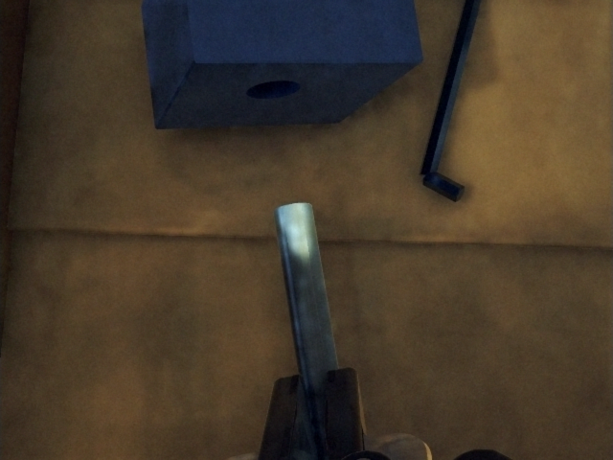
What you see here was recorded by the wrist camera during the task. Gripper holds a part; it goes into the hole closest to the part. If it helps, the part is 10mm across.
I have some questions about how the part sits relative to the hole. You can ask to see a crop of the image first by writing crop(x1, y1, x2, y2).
crop(100, 70, 430, 400)
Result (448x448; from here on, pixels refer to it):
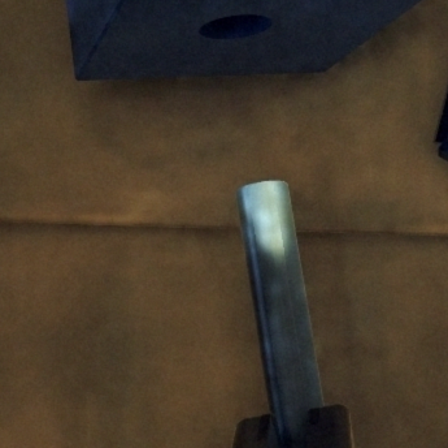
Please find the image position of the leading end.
(261, 187)
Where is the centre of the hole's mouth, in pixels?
(235, 27)
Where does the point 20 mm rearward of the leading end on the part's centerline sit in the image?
(278, 292)
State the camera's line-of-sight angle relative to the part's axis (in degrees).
77
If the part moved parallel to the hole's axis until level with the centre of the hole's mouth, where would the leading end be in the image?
(239, 29)
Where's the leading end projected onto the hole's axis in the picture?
(257, 186)
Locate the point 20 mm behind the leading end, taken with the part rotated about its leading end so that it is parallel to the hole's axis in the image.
(275, 293)
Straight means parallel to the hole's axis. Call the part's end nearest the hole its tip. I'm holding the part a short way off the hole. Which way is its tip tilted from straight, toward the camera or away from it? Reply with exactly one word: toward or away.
away
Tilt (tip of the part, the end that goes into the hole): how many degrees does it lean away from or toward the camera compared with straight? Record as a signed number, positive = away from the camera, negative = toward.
4°
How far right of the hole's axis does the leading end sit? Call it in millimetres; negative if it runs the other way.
0.7
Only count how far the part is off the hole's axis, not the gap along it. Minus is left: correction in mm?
-0.7 mm
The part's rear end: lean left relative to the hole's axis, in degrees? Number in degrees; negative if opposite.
-1
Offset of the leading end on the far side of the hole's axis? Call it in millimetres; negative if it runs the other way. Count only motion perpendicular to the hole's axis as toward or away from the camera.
1.8
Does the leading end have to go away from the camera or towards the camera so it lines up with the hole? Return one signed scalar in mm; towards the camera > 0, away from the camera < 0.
1.8
